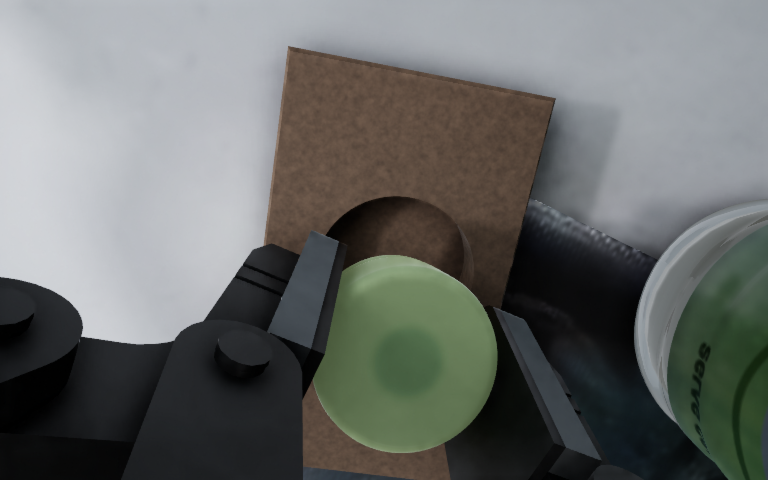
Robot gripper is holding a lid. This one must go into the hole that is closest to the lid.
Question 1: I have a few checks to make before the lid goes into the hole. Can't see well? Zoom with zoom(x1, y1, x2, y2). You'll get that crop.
zoom(270, 170, 580, 480)
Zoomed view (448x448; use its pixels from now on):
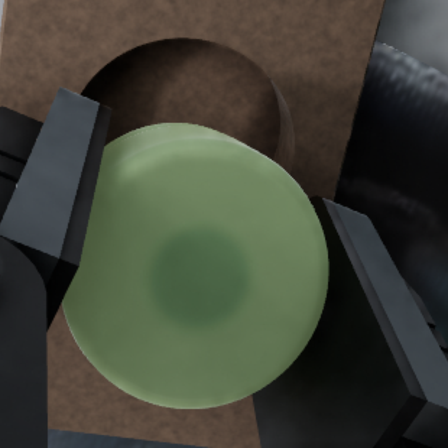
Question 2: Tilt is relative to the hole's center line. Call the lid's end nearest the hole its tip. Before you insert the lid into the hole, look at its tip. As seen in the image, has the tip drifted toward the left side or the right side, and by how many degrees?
The left side, 7 degrees
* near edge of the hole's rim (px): (162, 39)
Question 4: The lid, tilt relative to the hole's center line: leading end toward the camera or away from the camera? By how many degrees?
away, 12 degrees
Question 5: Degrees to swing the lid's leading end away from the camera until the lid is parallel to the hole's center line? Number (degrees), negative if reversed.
-12
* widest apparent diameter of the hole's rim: 230 px
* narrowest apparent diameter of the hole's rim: 215 px
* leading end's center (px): (173, 237)
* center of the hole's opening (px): (180, 151)
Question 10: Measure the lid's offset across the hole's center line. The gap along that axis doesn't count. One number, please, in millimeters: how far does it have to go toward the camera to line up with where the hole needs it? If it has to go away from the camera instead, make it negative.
+4.3 mm
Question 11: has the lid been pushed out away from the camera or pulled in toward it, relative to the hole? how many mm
pushed out away from the camera, 4.3 mm
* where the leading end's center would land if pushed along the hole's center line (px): (166, 180)
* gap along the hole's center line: 19.0 mm
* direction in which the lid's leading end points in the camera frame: [-0.14, -0.05, 0.99]
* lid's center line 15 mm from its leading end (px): (194, 270)
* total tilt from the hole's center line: 14 degrees
